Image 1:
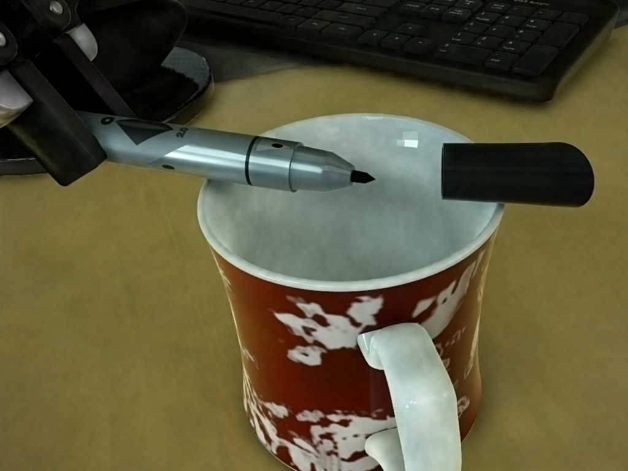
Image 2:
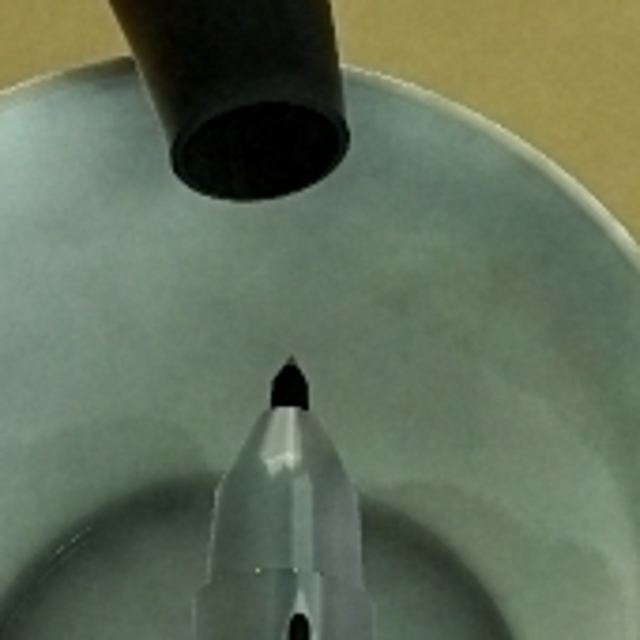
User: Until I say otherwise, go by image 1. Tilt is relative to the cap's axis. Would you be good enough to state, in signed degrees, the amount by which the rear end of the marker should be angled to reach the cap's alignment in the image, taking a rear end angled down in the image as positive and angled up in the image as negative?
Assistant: +8°
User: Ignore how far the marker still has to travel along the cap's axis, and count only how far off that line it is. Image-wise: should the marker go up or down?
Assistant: Up
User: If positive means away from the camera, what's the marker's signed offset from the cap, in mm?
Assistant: +1.5 mm
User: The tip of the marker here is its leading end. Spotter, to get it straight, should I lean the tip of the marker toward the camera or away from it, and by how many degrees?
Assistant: Away from the camera, 6°
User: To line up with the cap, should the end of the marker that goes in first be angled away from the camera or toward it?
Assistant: away
